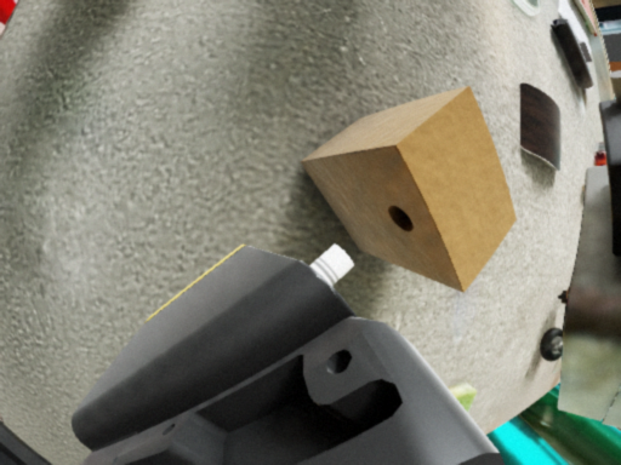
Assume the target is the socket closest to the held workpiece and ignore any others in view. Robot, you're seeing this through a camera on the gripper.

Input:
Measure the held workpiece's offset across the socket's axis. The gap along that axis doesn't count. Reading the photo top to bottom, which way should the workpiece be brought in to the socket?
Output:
Toward the bottom
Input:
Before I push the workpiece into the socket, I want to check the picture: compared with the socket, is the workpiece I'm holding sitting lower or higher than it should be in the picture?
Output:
higher
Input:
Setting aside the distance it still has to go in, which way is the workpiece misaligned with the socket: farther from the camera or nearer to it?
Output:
Nearer
